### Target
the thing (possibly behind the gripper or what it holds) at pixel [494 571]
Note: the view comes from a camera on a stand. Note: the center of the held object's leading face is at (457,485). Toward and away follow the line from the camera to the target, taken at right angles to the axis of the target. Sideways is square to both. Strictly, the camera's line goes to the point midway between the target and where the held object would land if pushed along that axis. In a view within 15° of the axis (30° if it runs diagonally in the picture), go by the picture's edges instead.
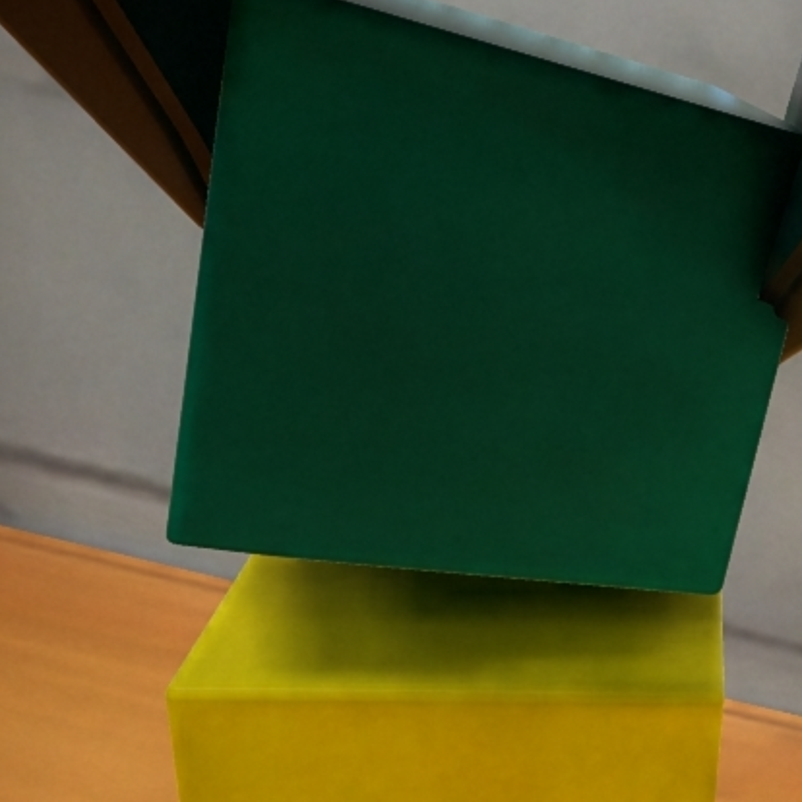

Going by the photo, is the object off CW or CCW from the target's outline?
It's off 11° CCW.
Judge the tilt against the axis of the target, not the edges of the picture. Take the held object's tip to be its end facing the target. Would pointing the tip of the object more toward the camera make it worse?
Yes
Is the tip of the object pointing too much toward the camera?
Yes
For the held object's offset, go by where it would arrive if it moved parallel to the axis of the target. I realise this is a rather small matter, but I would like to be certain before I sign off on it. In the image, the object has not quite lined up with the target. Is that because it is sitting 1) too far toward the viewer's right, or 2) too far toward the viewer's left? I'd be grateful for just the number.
2
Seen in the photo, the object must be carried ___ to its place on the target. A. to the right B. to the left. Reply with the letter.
A
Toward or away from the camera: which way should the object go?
Toward the camera
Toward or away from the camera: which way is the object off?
Away from the camera
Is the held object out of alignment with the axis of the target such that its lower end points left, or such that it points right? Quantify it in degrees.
left, 9°
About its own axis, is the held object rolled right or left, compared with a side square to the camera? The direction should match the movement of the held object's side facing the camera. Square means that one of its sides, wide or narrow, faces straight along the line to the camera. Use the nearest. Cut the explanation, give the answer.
right
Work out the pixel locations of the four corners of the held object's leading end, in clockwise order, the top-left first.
(216,380), (641,442), (722,600), (162,552)
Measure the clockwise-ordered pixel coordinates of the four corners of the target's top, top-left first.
(299,467), (721,492), (727,695), (155,690)
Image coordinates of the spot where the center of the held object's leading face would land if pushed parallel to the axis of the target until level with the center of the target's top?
(458,554)
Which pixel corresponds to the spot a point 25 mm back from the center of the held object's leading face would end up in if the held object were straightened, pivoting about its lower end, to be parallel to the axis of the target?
(452,99)
